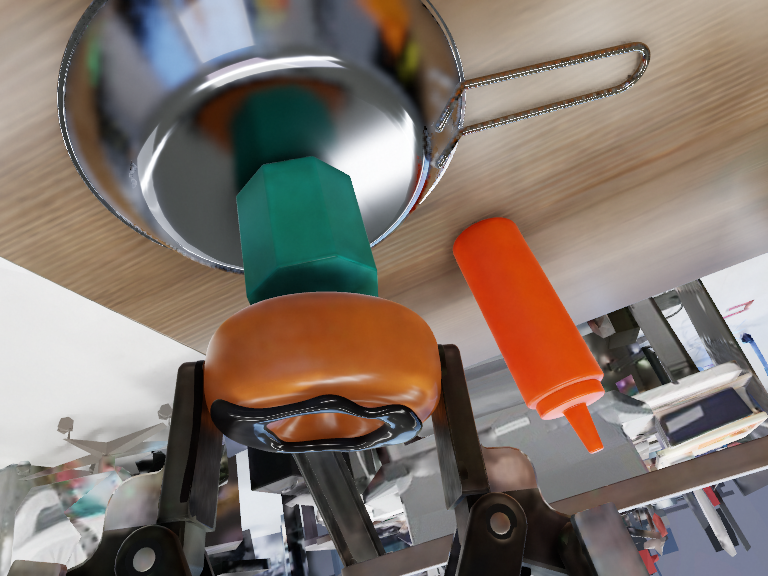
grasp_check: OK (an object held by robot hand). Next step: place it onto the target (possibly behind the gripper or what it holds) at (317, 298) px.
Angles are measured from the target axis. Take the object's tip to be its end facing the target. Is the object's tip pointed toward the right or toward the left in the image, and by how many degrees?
Toward the right, 8°
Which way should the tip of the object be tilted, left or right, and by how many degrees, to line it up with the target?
Left, 8 degrees
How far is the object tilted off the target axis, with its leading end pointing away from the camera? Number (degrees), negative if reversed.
-1
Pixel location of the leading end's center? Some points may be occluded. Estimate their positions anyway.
(323, 336)
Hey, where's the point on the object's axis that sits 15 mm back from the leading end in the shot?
(325, 387)
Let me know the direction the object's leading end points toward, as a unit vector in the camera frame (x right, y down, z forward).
[-0.10, -0.84, 0.53]
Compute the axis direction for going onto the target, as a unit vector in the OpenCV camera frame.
[-0.24, -0.82, 0.53]
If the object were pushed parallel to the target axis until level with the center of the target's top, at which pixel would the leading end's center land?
(316, 299)
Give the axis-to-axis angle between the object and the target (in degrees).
8
